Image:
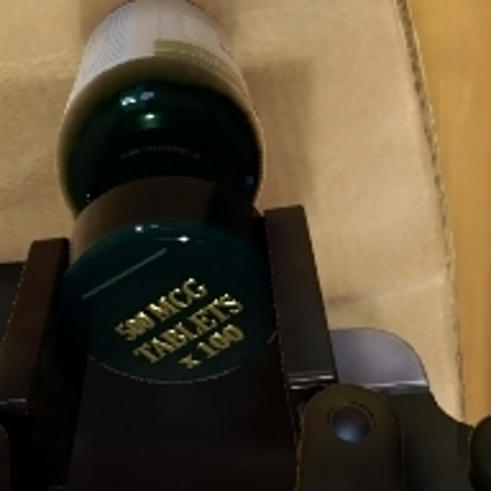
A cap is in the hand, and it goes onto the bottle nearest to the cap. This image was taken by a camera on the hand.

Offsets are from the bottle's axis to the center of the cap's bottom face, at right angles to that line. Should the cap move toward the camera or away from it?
toward
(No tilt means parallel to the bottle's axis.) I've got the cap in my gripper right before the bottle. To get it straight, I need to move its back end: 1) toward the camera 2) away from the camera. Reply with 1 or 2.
1
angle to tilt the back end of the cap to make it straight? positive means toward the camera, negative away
+11°
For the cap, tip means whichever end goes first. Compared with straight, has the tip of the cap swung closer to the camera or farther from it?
closer
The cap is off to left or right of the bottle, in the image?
Right
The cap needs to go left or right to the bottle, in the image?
Left
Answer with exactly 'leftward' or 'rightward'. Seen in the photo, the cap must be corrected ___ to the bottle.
leftward
